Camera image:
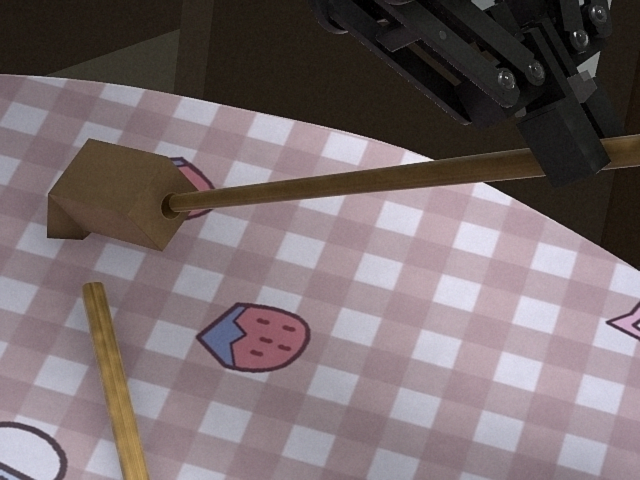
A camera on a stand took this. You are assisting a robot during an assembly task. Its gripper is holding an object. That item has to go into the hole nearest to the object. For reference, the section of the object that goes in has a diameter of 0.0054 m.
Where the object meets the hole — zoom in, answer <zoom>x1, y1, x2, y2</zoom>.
<zoom>160, 140, 280, 260</zoom>
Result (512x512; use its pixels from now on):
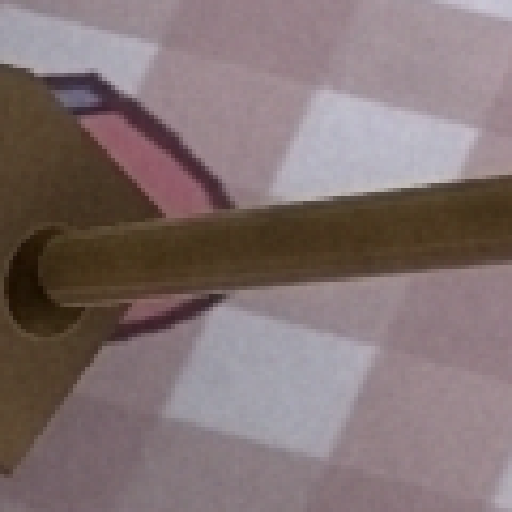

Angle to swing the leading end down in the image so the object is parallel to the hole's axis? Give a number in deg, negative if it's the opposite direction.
-13

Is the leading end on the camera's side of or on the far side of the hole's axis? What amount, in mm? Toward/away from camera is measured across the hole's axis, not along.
1.6 mm to the camera's side

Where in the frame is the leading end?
[58, 271]

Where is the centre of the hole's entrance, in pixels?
[49, 282]

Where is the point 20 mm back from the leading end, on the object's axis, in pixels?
[254, 248]

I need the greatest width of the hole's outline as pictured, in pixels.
111

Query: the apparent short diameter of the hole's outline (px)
86

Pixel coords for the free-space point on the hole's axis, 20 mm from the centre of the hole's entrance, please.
[231, 328]

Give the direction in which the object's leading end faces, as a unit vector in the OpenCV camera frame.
[-0.69, 0.06, 0.72]

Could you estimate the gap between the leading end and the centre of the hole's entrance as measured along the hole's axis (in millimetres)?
2.7

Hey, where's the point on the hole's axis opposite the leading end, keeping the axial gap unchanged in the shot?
[73, 288]

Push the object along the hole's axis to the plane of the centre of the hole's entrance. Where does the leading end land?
[34, 265]

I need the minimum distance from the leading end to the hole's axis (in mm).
1.8
